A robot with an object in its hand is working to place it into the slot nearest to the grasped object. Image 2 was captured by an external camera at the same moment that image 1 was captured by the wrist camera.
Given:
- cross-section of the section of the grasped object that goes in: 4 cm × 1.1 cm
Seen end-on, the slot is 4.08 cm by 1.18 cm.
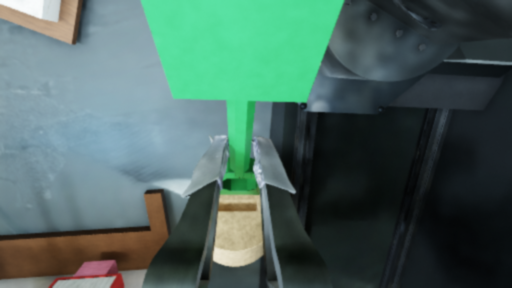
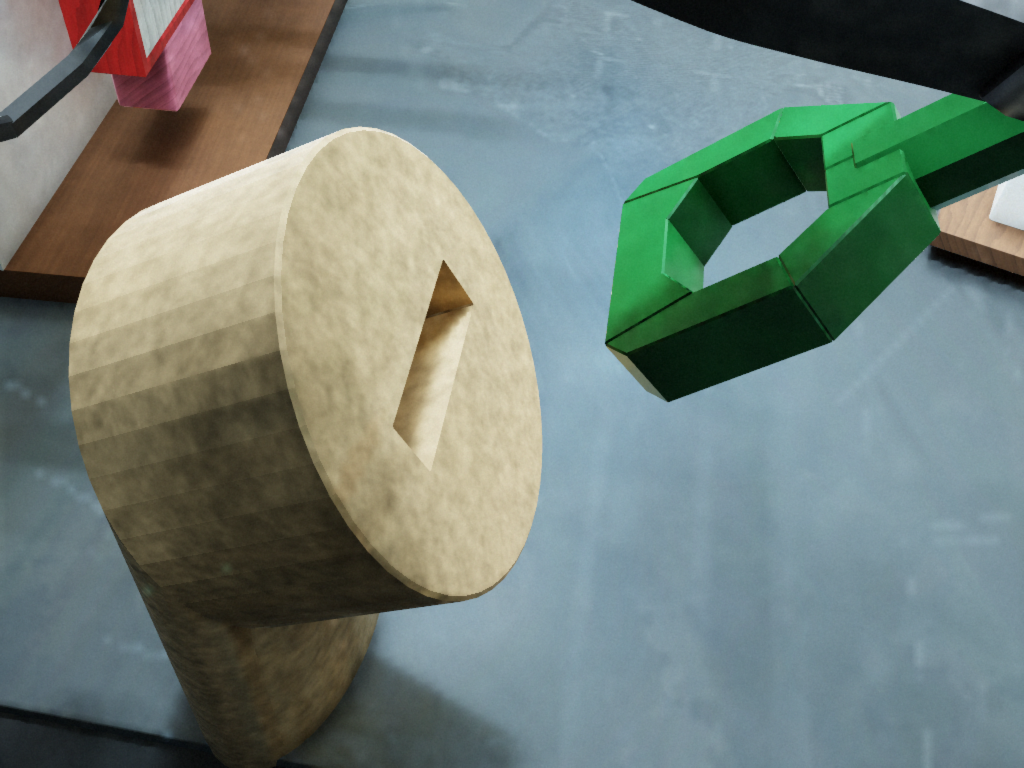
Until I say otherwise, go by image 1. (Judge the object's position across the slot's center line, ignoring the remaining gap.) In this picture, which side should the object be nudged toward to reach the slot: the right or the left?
It should be nudged toward the left.
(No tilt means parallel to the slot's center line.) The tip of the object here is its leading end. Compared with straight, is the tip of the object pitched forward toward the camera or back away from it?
The tip is pitched back away from the camera.
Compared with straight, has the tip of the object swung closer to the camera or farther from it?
farther
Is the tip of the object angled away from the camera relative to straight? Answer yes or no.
yes
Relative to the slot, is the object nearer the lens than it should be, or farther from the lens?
Nearer
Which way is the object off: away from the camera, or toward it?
toward
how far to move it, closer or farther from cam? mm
farther, 5.2 mm
